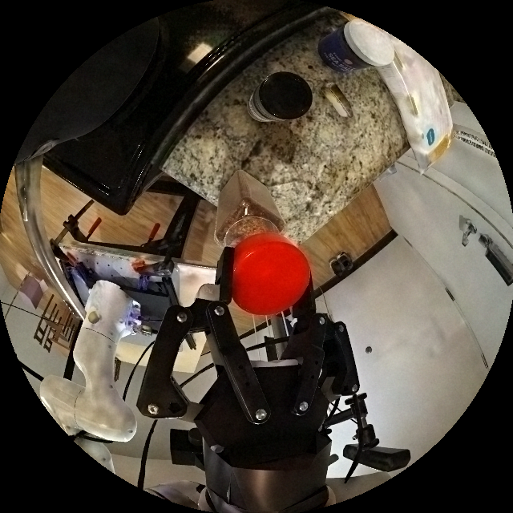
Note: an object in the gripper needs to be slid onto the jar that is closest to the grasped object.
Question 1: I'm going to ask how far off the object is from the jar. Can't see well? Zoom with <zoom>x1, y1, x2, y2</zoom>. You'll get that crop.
<zoom>200, 200, 350, 350</zoom>
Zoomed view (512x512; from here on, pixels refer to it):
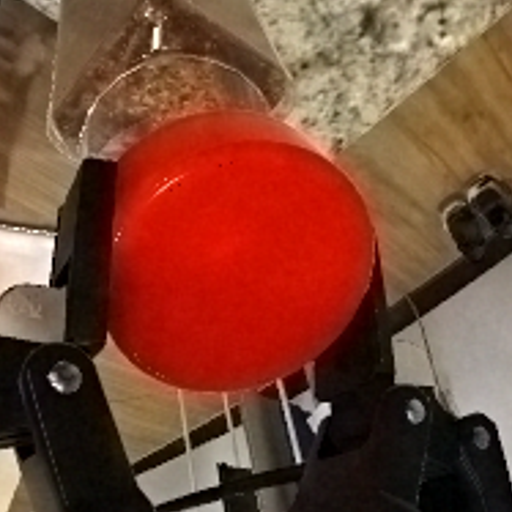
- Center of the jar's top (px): [188, 194]
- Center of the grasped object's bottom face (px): [217, 234]
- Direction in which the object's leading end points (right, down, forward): [-0.22, -0.37, 0.90]
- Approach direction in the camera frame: [-0.13, -0.66, 0.74]
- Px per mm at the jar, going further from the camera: 3.0
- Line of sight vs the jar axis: 43°
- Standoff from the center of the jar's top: 18.6 mm
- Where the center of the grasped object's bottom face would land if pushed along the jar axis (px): [205, 179]
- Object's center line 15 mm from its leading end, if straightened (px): [229, 287]
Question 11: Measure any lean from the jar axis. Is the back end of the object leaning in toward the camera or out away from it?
toward
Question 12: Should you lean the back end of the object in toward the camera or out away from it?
away
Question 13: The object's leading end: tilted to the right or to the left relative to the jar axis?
Left
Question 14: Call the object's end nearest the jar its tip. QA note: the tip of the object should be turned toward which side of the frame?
Right
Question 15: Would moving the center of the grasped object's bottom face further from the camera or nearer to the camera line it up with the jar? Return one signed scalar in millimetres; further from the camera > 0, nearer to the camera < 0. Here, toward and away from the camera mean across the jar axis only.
+3.6
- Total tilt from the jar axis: 20°
